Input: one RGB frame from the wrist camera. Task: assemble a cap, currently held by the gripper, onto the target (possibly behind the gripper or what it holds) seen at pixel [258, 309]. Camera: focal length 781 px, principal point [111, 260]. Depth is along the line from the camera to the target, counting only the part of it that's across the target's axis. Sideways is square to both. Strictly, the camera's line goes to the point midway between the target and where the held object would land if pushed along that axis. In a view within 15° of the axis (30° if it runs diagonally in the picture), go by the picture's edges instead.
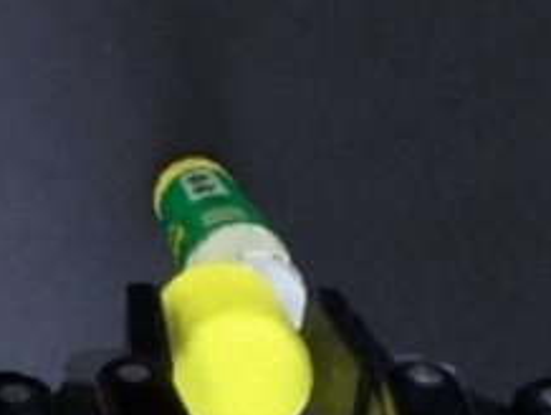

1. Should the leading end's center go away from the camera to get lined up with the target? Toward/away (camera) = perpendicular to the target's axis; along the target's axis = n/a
Yes
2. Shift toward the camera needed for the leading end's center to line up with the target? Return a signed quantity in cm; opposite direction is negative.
-0.63
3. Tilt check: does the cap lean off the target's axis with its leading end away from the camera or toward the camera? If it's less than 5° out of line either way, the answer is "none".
none
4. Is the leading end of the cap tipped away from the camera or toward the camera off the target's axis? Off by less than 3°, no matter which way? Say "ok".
ok
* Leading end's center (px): [216, 323]
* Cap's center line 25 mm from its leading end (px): [235, 374]
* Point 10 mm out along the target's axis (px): [267, 326]
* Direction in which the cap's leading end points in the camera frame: [-0.03, -0.34, 0.94]
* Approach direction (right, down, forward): [-0.04, -0.33, 0.94]
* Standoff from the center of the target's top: 1.00 cm
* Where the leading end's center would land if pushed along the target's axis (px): [209, 306]
